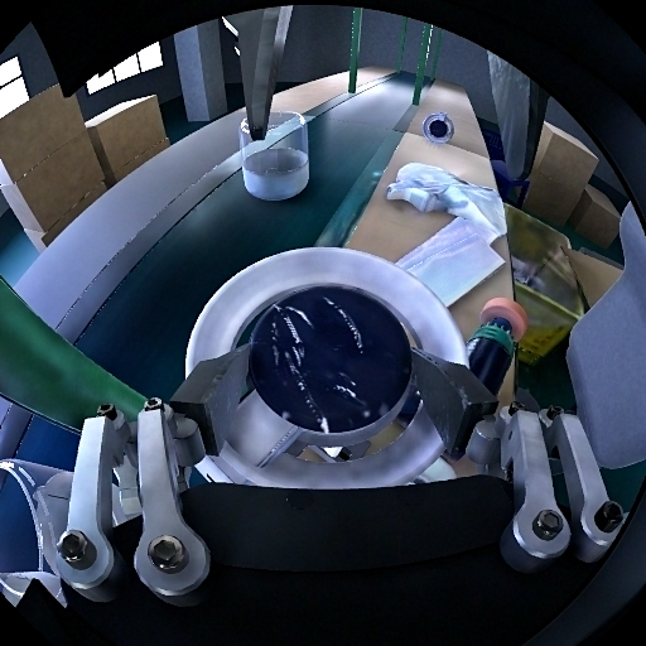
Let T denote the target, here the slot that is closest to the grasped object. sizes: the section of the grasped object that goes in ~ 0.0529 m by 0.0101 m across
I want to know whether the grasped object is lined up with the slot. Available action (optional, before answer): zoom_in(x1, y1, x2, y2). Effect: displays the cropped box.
zoom_in(260, 360, 390, 490)
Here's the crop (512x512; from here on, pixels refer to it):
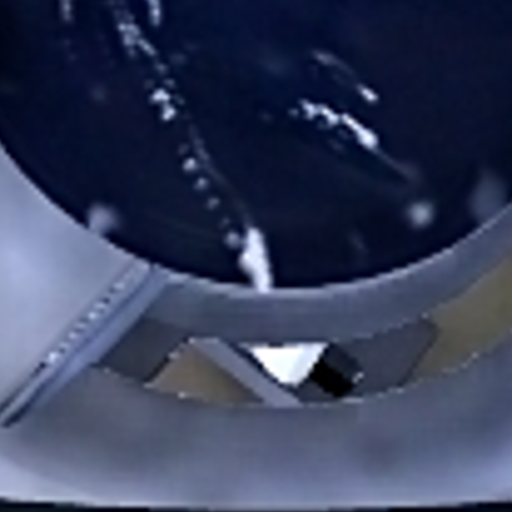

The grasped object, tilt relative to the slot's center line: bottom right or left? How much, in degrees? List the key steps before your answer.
Bottom at (229, 316)
50 mm back along its center line: (235, 273)
If it were straight, that would be at (232, 278)
The difference has a component of 3.2 px right
At about 4.36 px/mm, that's 3.2 / 4.36 = 0.7 mm
Its tail end leans asin(0.7 / 50) = 1° that way, so its bottom points left
Answer: left, 1 degree

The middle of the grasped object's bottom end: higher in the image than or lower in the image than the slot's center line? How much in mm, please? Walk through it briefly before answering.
Bottom at (229, 316), slot at (278, 328)
Gap along the axis ≈ 21.5 mm
Pushed straight in, it lands at (228, 329)
Its miss has a component of 1.0 px down in the image
Scale that way ≈ 3.33 px/mm
Offset = 1.0 / 3.33 = 0.3 mm
Answer: lower, 0.3 mm

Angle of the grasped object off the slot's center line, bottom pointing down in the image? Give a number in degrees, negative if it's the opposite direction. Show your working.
Bottom at (229, 316)
50 mm back along its center line: (235, 273)
If it were straight, that would be at (232, 278)
The difference has a component of 4.9 px up in the image
At about 4.17 px/mm, that's 4.9 / 4.17 = 1.2 mm
Its tail end leans asin(1.2 / 50) = 1° that way, so its bottom points down in the image
Answer: 1

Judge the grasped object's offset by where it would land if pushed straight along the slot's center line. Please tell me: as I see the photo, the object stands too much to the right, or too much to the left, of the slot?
Too much to the left

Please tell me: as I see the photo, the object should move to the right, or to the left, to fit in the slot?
To the right

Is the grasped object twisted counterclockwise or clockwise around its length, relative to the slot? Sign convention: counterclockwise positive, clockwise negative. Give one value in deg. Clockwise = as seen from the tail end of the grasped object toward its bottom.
-2
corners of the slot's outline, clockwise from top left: (217, 255), (368, 368), (341, 402), (189, 287)
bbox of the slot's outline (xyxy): [189, 255, 368, 402]
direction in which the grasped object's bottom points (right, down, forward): [-0.04, 0.57, 0.82]
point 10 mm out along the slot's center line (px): (280, 322)
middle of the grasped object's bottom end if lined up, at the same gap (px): (282, 315)
